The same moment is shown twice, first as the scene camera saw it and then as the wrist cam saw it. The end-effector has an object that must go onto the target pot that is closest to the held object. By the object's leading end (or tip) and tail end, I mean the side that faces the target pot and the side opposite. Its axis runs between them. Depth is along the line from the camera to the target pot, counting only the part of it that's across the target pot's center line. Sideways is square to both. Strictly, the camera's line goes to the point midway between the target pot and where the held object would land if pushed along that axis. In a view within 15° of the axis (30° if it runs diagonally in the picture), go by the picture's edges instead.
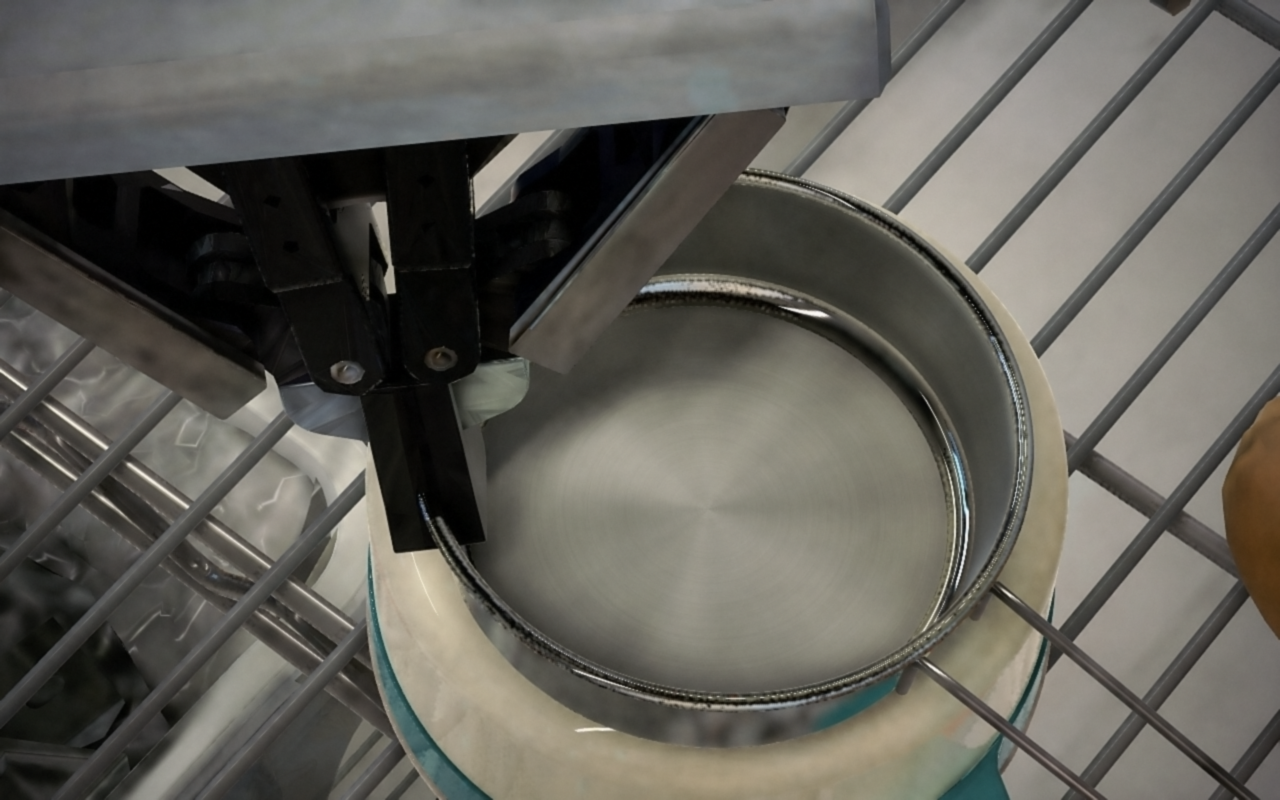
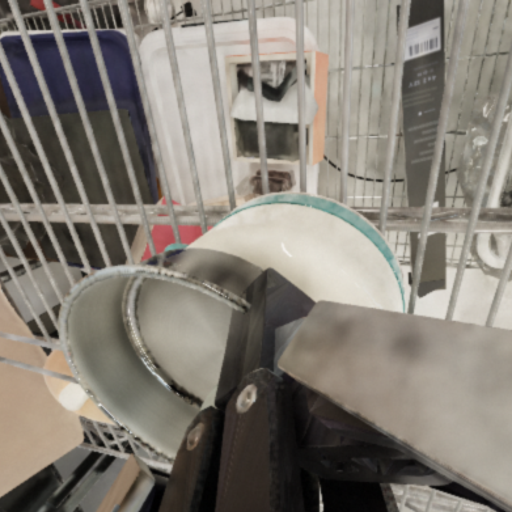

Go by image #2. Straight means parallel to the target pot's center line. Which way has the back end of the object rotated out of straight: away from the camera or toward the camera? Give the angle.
Away from the camera, 3°

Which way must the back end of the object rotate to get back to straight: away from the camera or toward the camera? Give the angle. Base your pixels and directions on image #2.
Toward the camera, 3°

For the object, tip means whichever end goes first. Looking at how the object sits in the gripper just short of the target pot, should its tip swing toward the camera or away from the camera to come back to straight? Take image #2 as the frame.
Its tip should swing 3° away from the camera.

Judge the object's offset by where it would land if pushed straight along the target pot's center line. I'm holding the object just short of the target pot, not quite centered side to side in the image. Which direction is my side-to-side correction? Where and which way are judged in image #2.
Rightward.

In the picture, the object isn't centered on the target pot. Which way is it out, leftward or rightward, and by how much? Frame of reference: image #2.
Leftward, 18 mm

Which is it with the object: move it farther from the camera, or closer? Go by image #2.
Move it farther from the camera, 10 mm.

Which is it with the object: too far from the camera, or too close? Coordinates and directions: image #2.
Too close to the camera, 10 mm.

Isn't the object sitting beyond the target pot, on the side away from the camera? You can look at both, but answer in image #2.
No
